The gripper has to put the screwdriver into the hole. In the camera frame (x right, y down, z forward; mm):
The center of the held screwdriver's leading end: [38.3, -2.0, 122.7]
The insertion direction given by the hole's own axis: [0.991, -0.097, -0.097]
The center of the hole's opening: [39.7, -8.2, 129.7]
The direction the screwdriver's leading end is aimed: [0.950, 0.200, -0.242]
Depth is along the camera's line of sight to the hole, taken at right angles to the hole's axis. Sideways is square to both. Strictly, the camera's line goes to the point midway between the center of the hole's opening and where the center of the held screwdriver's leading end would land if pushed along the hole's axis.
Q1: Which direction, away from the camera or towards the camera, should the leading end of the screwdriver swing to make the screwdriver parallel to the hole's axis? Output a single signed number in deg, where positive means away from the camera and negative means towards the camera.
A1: 9
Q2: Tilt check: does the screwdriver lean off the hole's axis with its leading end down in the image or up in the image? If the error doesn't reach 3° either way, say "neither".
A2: Down
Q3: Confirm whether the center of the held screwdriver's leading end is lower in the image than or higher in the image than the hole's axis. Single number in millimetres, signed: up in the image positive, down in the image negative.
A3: -5.9
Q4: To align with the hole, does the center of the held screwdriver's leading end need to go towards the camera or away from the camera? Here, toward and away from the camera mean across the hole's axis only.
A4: Away
